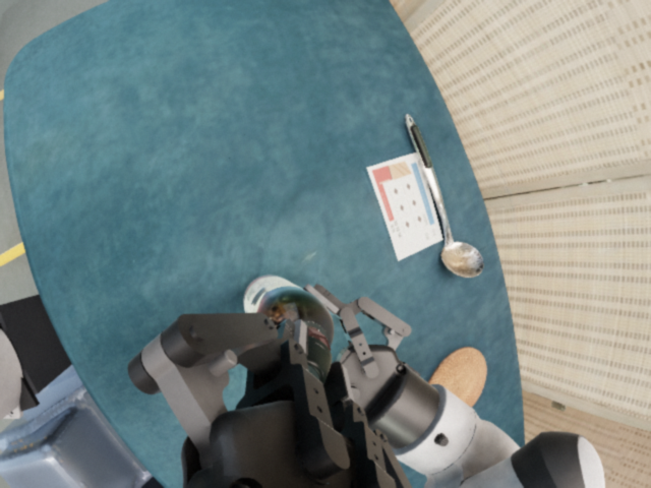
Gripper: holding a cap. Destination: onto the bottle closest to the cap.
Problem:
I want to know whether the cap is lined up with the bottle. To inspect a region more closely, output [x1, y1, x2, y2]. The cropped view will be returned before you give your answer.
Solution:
[230, 290, 340, 400]
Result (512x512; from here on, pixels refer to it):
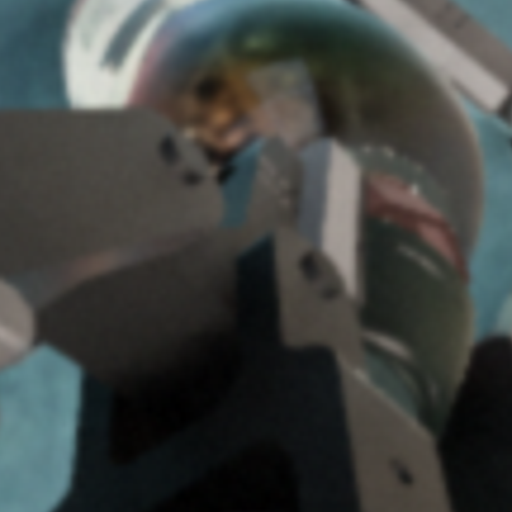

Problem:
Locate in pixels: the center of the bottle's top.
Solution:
(387, 284)

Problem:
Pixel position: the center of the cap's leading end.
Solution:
(363, 301)

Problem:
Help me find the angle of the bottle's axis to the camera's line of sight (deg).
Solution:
25

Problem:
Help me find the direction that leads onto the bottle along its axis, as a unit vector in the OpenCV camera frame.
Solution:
[-0.32, 0.01, 0.95]

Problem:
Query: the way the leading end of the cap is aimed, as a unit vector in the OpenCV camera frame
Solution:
[0.23, -0.34, 0.91]

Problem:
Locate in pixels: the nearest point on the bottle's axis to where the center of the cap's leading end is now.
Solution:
(424, 326)

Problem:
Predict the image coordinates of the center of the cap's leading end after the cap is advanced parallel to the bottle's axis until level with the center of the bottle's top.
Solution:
(330, 261)

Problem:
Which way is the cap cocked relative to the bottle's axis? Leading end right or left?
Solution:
Right

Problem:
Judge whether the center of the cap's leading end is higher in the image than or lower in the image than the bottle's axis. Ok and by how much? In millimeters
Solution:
4 mm higher

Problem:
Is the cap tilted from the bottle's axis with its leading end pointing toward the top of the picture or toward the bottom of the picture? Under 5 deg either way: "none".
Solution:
Up
